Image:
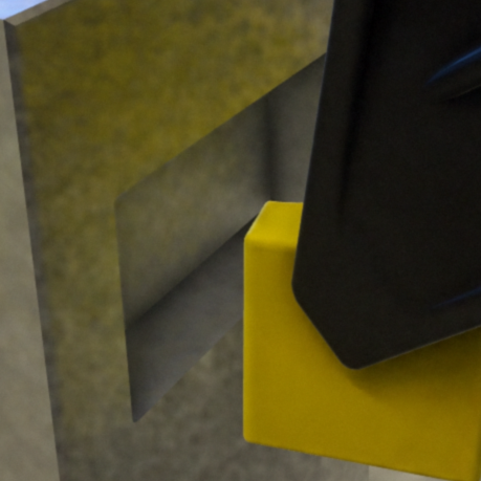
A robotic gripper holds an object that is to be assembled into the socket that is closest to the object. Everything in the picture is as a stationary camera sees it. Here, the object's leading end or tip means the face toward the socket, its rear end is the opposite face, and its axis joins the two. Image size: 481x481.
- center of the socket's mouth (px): (248, 210)
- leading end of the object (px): (307, 225)
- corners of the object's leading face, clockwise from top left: (362, 49), (353, 217), (239, 443), (239, 237)
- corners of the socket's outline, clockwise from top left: (113, 199), (342, 36), (342, 218), (133, 425)
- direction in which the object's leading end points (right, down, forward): [-0.96, -0.15, 0.23]
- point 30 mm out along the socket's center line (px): (451, 257)
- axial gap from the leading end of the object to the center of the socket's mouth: 8.2 mm
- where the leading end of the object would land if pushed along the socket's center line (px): (255, 213)
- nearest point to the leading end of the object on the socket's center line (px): (301, 222)
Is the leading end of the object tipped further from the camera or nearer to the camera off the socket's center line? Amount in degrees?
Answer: nearer, 11 degrees
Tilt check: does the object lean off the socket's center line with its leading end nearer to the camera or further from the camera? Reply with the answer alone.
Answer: nearer
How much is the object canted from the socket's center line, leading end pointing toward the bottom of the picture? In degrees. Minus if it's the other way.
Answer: 3
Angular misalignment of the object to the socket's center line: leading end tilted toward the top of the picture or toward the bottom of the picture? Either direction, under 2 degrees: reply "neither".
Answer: down
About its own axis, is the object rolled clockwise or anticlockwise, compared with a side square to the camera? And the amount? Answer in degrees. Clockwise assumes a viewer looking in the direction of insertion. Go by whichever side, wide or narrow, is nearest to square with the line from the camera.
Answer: anticlockwise, 31 degrees
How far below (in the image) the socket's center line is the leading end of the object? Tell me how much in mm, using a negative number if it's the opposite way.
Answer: 0.2
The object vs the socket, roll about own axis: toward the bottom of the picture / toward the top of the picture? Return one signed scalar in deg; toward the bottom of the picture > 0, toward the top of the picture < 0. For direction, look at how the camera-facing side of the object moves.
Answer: 1
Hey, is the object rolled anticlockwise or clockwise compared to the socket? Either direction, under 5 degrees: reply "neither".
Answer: neither
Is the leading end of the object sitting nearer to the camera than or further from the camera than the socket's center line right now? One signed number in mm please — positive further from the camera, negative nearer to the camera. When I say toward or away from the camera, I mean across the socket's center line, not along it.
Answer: 2.3
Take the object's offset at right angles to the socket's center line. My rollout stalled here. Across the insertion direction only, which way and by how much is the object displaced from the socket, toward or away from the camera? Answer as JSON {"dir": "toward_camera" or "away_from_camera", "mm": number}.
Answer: {"dir": "away_from_camera", "mm": 2.3}
